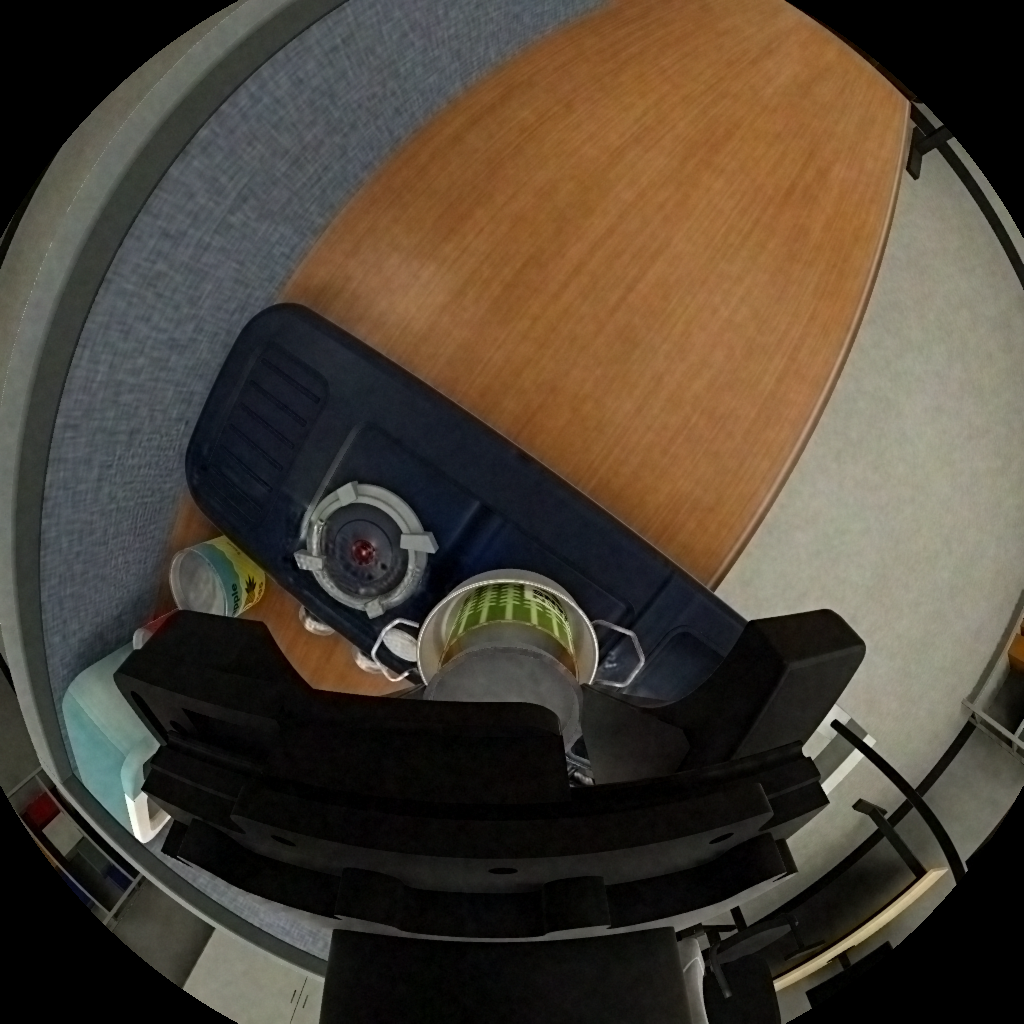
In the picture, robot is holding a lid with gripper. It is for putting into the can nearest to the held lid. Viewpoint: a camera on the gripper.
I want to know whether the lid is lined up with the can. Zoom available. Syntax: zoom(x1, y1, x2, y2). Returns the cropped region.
zoom(370, 570, 620, 820)
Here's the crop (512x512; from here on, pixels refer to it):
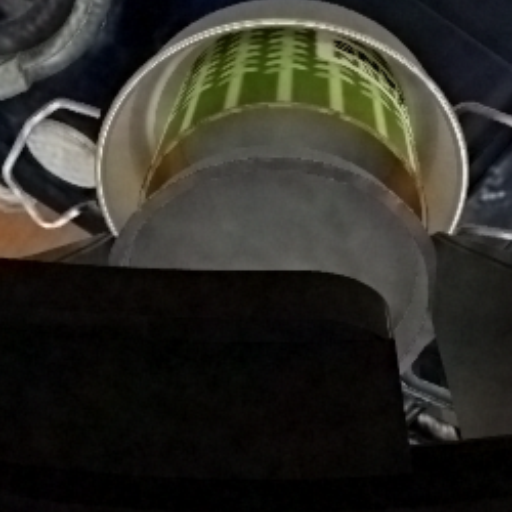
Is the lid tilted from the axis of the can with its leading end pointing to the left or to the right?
Left
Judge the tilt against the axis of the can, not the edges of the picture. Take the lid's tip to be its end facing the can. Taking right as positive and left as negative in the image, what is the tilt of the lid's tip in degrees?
-3°
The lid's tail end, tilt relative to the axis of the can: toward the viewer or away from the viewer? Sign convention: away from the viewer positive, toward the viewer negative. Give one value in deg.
-4
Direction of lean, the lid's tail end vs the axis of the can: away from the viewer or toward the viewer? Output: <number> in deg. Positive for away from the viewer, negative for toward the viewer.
-4
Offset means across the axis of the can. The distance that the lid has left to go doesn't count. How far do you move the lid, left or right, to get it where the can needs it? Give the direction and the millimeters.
1.2 mm right
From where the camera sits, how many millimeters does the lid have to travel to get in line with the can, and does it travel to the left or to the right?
1.2 mm, to the right
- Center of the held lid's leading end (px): x=273, y=274
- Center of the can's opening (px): x=282, y=230
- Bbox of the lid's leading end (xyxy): [127, 144, 420, 381]
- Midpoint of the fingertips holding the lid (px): x=266, y=254
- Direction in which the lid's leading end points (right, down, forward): [-0.03, -0.11, 0.99]
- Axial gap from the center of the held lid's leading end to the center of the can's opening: 15.8 mm
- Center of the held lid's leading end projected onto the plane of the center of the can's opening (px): x=276, y=230
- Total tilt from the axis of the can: 5°
